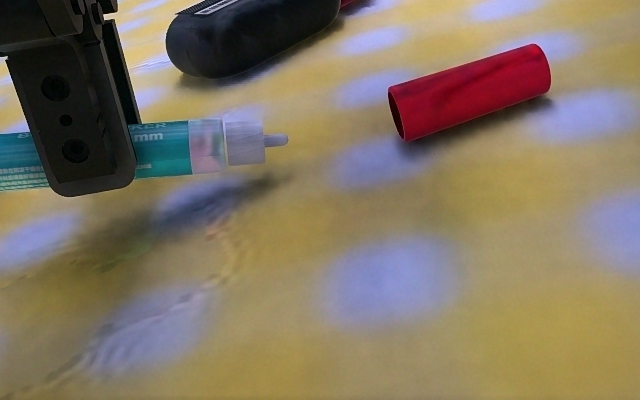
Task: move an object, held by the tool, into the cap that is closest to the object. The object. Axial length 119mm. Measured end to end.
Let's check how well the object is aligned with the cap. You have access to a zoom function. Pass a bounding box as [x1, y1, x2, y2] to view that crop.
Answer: [60, 0, 440, 380]
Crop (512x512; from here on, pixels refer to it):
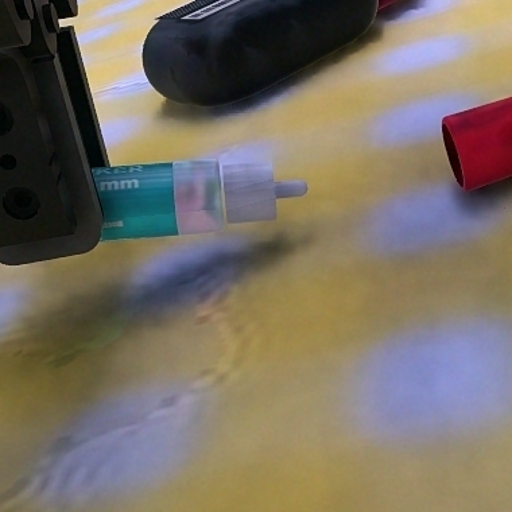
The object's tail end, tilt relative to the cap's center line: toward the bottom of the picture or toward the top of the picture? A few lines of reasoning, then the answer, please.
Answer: Leading end at (308,187)
30 mm back along its center line: (163,199)
If it were straight, that would be at (171,231)
The difference has a component of 32.8 px toward the top of the picture
At about 4.84 px/mm, that's 32.8 / 4.84 = 6.8 mm
Its tail end leans asin(6.8 / 30) = 13° that way, so its leading end points toward the bottom of the picture
Final answer: Up
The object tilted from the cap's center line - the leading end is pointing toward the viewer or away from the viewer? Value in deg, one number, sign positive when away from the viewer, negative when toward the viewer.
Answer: 5
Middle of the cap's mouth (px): (453,155)
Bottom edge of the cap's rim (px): (463,186)
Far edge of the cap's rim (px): (448,156)
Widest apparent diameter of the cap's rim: 67 px
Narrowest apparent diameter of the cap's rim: 10 px
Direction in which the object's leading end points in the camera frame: [0.99, -0.09, 0.12]
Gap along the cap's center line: 30.6 mm
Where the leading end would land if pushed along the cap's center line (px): (446,142)
